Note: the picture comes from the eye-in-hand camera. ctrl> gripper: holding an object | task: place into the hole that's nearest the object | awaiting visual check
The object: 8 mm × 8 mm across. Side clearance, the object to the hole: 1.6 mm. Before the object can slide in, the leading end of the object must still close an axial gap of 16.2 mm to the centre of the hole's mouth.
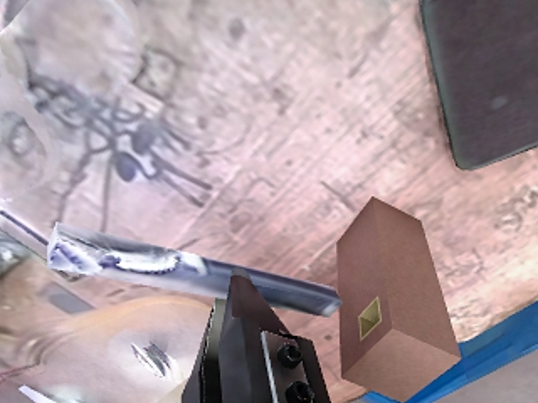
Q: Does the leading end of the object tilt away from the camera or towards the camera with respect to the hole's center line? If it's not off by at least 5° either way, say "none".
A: Away
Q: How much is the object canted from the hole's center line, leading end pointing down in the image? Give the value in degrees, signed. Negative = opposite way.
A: -9
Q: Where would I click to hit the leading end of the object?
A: (331, 302)
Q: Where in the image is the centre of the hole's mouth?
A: (369, 318)
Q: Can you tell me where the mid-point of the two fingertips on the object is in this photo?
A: (231, 276)
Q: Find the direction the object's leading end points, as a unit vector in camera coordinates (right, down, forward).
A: [0.79, 0.18, 0.58]
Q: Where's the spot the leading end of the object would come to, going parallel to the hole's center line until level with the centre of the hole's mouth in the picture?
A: (369, 318)
